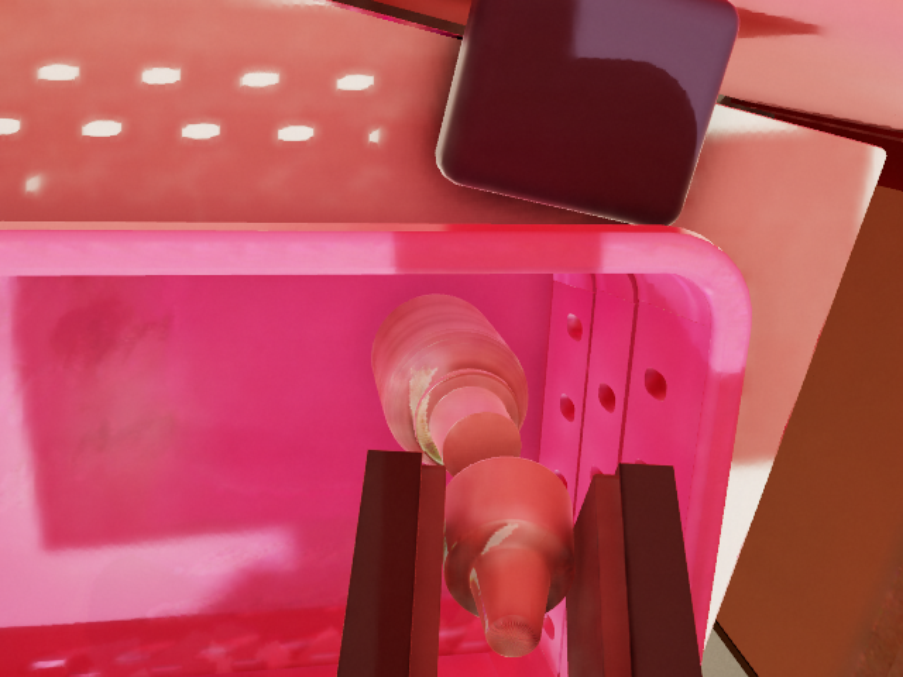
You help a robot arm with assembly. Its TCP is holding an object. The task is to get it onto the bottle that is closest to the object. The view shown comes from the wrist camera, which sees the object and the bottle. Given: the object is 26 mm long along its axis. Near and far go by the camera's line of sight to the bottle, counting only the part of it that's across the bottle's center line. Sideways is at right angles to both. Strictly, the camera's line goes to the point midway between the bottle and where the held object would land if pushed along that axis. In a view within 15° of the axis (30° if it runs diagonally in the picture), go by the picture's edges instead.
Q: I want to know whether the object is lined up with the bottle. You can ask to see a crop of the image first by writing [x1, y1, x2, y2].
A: [340, 337, 680, 677]
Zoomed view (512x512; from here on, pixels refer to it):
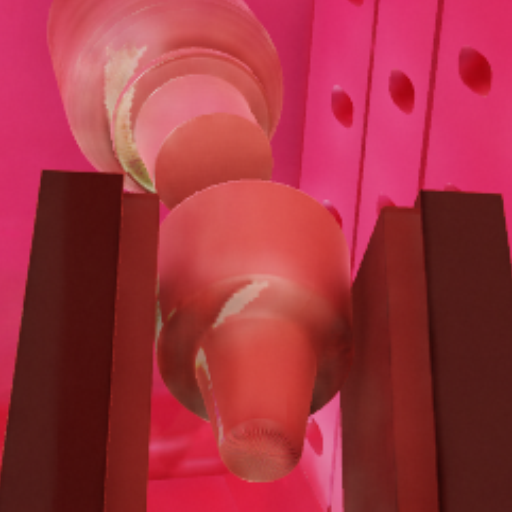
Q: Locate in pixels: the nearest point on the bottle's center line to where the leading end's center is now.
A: (249, 240)
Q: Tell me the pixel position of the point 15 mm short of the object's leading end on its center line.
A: (255, 366)
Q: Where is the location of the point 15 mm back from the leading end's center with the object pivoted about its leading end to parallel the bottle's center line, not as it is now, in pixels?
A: (290, 344)
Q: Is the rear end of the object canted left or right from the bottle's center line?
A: Left
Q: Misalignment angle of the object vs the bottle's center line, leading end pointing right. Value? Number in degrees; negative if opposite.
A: 14
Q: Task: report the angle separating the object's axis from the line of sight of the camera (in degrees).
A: 37
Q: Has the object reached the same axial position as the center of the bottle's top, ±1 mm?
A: No
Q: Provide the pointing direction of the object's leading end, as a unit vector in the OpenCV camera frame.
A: [0.01, -0.45, 0.89]
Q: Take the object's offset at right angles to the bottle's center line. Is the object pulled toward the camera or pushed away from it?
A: pushed
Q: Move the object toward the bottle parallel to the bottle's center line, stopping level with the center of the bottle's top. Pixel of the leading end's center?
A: (213, 187)
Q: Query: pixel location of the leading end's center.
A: (248, 259)
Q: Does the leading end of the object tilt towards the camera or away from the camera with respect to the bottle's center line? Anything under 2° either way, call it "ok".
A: Towards
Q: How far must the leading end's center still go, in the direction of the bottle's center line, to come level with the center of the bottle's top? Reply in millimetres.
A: 16 mm
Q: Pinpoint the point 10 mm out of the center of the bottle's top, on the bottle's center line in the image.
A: (235, 212)
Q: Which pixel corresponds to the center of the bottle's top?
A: (213, 169)
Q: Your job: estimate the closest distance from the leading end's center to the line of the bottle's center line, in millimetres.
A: 2
